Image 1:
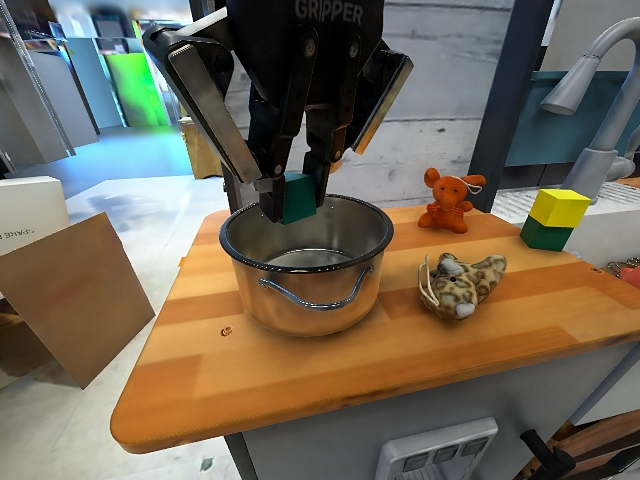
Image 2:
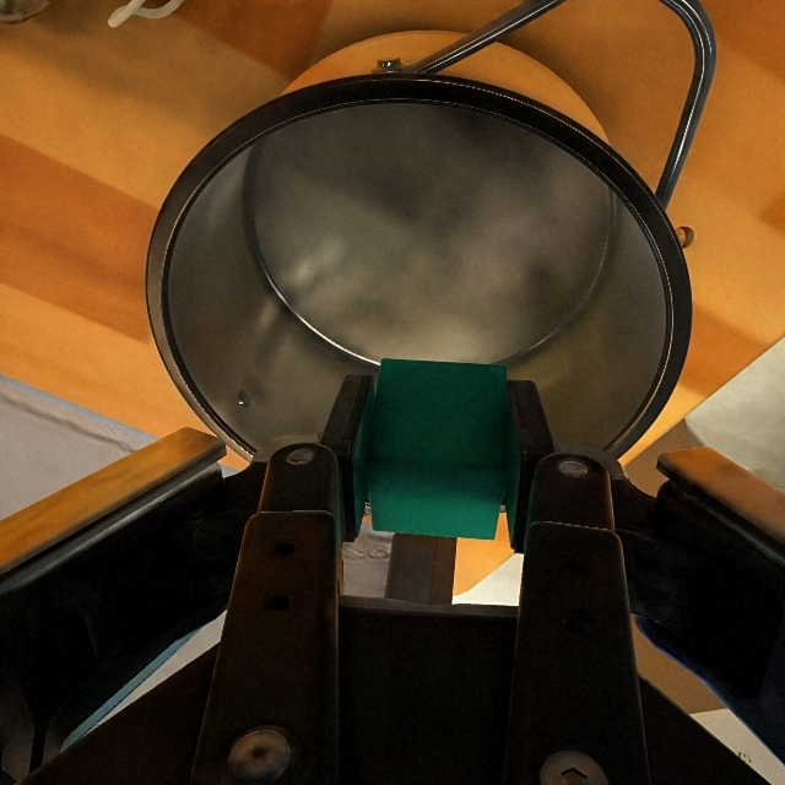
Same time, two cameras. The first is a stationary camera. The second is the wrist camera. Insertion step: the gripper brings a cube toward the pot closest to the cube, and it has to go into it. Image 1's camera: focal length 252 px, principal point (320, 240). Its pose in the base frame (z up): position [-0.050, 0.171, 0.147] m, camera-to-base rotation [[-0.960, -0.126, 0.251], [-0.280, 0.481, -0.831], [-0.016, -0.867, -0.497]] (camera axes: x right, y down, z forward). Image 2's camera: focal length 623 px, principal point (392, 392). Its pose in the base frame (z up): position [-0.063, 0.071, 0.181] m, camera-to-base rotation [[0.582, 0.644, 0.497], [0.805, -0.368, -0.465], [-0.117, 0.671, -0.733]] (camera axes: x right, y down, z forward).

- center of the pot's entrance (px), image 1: (307, 220)
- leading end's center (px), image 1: (290, 215)
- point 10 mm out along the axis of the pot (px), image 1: (306, 208)
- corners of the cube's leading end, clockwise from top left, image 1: (264, 216), (295, 206), (317, 214), (284, 225)
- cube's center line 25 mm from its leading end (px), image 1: (285, 182)
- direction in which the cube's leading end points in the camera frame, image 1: [0.09, 0.90, 0.43]
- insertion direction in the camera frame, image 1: [0.02, 0.87, 0.50]
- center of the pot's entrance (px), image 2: (406, 360)
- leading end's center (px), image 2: (441, 402)
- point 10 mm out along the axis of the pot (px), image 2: (402, 388)
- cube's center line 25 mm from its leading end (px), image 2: (435, 487)
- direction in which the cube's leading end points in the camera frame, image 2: [0.11, -0.74, 0.66]
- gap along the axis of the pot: 4 mm
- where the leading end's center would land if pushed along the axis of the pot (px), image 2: (442, 391)
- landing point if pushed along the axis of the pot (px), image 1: (290, 220)

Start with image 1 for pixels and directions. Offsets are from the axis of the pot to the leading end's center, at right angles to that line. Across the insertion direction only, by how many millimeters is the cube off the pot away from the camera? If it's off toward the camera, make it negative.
+3 mm

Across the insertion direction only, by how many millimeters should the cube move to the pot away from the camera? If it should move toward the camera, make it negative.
-3 mm

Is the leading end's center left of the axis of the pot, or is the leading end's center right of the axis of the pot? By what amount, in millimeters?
left, 13 mm

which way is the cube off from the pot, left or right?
left

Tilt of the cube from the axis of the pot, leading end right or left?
right

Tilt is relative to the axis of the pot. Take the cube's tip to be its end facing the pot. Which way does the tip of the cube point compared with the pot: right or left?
Right

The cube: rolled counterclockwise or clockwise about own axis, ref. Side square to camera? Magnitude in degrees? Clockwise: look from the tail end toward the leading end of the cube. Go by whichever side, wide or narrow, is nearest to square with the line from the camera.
counterclockwise, 30°

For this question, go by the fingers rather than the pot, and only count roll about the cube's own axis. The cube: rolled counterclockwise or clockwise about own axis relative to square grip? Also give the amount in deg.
0°

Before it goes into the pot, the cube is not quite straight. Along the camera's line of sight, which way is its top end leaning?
Away from the camera

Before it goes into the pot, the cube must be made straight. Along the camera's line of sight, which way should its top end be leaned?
Toward the camera

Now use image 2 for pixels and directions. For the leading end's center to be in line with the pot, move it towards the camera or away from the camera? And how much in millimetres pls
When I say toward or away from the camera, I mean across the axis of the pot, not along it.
towards, 9 mm

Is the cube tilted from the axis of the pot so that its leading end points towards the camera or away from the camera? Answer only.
towards
